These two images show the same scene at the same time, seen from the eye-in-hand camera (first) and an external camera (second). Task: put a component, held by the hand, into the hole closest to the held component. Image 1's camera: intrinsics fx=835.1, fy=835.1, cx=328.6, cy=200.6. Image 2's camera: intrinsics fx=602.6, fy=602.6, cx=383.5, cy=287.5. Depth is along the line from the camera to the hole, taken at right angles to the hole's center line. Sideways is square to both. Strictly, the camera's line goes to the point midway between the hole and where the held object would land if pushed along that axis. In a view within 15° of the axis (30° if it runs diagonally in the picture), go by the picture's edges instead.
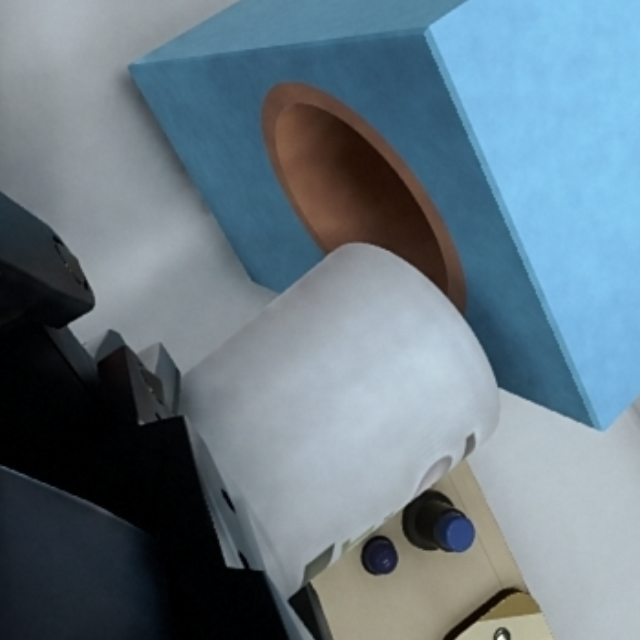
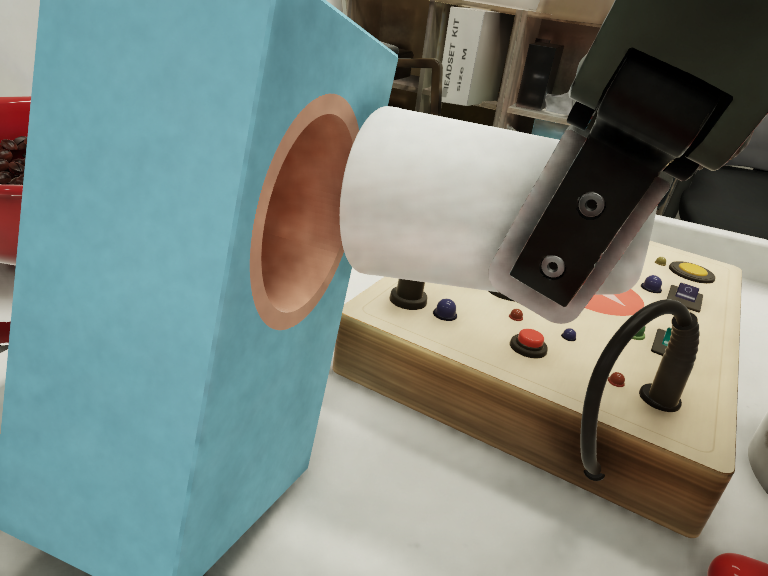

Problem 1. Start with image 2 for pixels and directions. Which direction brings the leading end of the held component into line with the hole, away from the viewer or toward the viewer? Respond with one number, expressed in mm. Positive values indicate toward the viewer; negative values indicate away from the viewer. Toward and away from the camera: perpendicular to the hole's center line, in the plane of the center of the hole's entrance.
24.3
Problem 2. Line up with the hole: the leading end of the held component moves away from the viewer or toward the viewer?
Toward
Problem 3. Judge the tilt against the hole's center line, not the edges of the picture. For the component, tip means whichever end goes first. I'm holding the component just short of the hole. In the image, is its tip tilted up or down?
Down
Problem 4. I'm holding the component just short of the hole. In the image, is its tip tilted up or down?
Down
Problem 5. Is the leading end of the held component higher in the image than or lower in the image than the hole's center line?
Higher
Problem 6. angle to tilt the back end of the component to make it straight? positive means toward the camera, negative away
-6°
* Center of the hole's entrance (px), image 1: (355, 212)
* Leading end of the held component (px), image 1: (407, 343)
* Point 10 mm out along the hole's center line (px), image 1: (316, 242)
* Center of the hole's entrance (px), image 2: (314, 216)
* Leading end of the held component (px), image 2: (377, 192)
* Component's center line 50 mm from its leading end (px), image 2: (562, 222)
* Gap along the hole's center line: 6.2 mm
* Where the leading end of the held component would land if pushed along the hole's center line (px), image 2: (356, 186)
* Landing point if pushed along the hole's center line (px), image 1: (430, 324)
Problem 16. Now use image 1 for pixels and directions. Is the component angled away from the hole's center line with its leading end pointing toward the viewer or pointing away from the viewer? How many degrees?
Away, 7°
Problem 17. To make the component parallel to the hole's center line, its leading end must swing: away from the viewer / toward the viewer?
Toward
